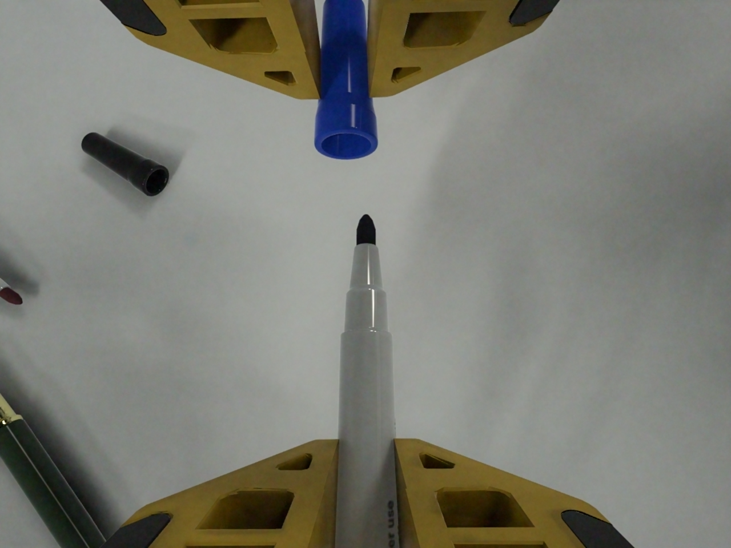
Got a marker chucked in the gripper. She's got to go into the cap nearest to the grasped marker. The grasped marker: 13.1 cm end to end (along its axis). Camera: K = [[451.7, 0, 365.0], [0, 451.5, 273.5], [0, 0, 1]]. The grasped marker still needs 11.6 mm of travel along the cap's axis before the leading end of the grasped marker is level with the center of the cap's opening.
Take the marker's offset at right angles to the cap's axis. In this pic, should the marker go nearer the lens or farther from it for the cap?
Nearer

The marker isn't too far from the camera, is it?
Yes, it is.

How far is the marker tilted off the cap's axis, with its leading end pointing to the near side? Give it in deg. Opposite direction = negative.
-9.1

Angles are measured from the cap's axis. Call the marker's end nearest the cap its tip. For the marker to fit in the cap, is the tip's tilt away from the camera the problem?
Yes
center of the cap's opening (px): (346, 146)
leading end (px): (366, 214)
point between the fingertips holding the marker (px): (367, 460)
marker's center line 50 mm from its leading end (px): (366, 438)
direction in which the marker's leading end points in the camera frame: [0.00, -0.94, 0.35]
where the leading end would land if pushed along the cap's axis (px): (364, 169)
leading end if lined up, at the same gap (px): (347, 196)
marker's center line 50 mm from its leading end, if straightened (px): (371, 435)
